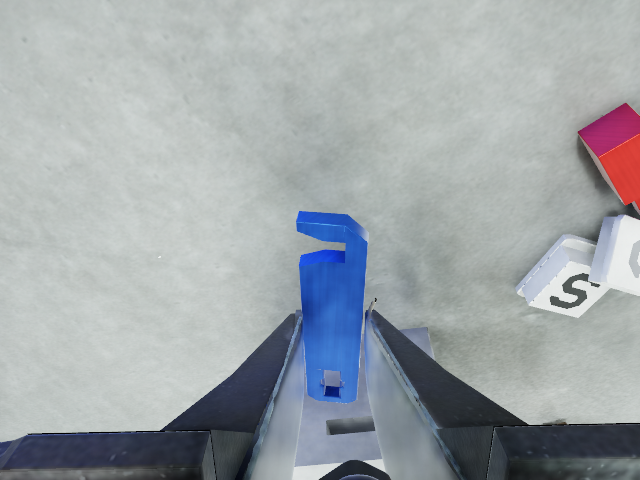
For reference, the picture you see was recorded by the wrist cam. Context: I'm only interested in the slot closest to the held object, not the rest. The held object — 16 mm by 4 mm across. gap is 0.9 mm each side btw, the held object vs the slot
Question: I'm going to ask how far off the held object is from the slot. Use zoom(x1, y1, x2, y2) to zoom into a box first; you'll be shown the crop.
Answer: zoom(220, 270, 430, 480)
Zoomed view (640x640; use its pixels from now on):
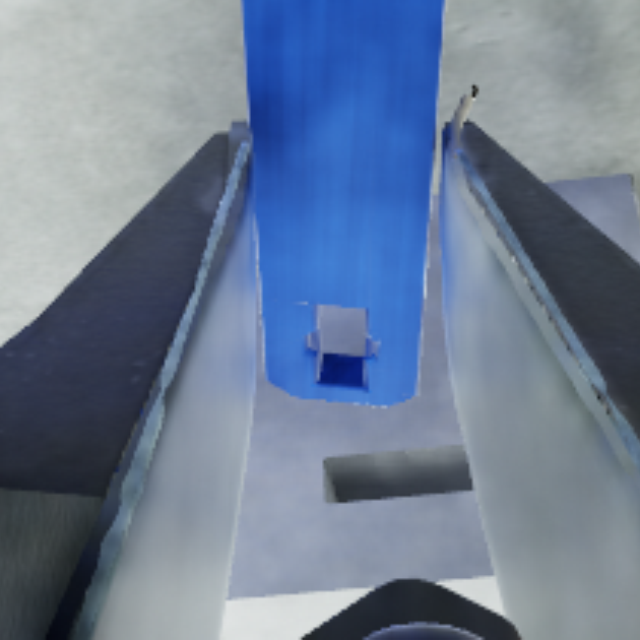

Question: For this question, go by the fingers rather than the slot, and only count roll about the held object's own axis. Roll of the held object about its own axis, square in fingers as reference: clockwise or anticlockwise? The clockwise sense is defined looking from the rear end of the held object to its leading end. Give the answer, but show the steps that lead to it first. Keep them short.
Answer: Across its leading end, its midline runs from (282, 380) to (403, 392)
Square in the fingers, that would run from (281, 387) to (403, 385)
So it's rolled about 8° clockwise
Final answer: clockwise

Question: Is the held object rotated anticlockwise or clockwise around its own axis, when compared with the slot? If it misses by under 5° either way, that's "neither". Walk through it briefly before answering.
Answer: Across its leading end, its midline runs from (282, 380) to (403, 392)
Matched to the slot, that would run from (281, 388) to (403, 384)
So it's rolled about 9° clockwise
Final answer: clockwise

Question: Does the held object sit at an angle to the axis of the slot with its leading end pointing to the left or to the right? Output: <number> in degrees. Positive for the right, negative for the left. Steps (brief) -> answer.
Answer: Leading end at (342, 386)
50 mm back along its center line: (343, 84)
If it were straight, that would be at (271, 72)
The difference has a component of 68.2 px to the right
At about 11.86 px/mm, that's 68.2 / 11.86 = 5.8 mm
Its rear end leans asin(5.8 / 50) = 7° that way, so its leading end points to the left
Final answer: -7

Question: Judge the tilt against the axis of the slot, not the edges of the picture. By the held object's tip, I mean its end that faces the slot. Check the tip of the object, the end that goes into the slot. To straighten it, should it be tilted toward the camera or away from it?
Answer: Toward the camera

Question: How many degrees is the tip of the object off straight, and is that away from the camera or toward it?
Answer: 3°, away from the camera
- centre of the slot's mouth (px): (400, 473)
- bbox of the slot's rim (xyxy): [323, 443, 480, 504]
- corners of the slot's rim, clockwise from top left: (323, 457), (475, 443), (480, 490), (324, 504)
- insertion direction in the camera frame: [0.14, 0.74, 0.66]
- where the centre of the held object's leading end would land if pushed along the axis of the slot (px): (363, 476)
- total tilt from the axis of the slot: 7°
